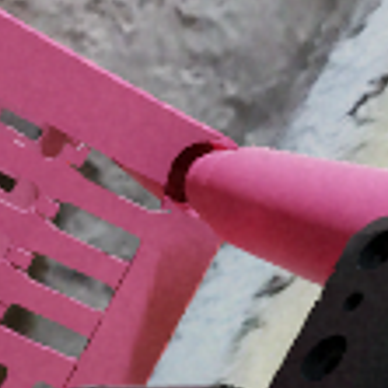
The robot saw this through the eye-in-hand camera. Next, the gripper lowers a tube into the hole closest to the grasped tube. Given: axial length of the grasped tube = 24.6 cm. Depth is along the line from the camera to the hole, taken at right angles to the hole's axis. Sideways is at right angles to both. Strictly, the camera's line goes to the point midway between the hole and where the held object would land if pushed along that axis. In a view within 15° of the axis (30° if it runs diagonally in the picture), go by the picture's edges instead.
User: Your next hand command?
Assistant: Tilt the tube's back end 4 deg down in the image, pivoting on its leading end. Then guide it straight in.
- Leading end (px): (216, 186)
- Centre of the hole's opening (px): (205, 179)
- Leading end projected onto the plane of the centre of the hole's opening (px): (207, 180)
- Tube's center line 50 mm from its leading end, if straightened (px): (285, 226)
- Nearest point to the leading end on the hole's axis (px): (214, 185)
